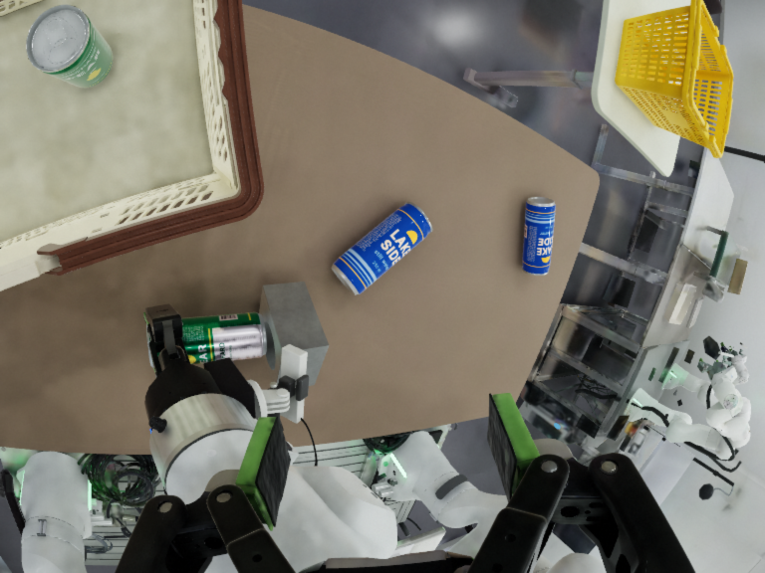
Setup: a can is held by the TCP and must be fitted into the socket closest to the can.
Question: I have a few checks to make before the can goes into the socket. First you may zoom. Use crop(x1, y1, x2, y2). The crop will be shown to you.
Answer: crop(160, 240, 290, 370)
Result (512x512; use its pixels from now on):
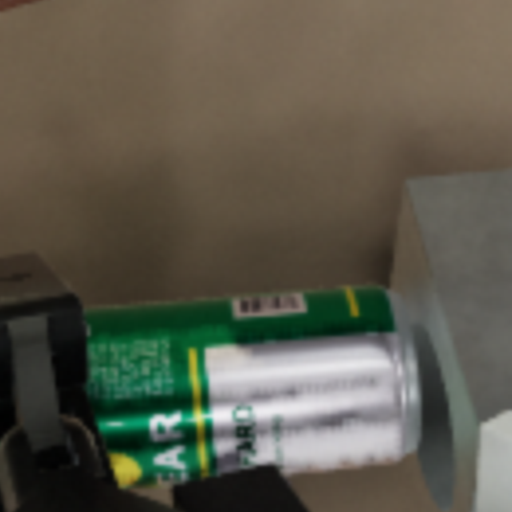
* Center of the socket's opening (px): x=428, y=416
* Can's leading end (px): x=406, y=371
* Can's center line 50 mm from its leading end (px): x=239, y=387
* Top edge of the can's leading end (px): x=397, y=291
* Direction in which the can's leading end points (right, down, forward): [0.89, -0.06, 0.45]
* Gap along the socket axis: 3.6 mm
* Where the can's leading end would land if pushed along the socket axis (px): x=417, y=369

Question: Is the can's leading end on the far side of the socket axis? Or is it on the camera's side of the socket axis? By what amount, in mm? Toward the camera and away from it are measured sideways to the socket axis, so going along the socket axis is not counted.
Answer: Hard to tell from this view: somewhere between 4.0 mm to the camera's side and 19.0 mm to the far side. A closer look or another angle would help.

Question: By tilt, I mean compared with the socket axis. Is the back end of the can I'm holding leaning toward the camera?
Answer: No.

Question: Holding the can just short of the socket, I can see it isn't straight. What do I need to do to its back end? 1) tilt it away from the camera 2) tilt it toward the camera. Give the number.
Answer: 2

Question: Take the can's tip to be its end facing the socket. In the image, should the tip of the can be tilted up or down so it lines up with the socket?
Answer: up

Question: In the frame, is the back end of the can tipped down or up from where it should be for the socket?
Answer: up
